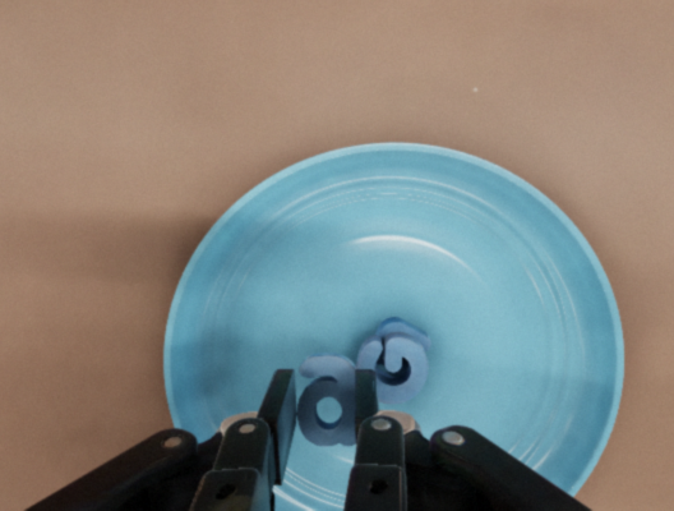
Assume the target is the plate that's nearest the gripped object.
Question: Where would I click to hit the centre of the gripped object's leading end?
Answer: [329, 395]
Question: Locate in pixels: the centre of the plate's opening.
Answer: [388, 376]
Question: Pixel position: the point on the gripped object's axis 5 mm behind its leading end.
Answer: [328, 398]
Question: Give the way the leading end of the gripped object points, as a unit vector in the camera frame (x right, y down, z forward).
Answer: [0.03, 0.10, 0.99]
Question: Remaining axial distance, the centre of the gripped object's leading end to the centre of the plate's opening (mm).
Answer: 18.7 mm
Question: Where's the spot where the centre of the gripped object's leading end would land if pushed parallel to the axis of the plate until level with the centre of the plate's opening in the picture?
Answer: [332, 375]
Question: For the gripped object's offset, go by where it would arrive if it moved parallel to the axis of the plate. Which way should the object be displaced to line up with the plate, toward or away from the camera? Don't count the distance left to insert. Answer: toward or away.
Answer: away
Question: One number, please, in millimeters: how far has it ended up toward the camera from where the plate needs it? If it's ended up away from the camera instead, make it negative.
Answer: +1.2 mm
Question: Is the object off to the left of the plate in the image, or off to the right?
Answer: It's off to the left.
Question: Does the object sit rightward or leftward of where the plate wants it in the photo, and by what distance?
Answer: Leftward, 24.6 mm
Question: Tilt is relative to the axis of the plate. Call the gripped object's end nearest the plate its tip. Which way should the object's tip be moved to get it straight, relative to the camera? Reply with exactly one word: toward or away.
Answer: toward
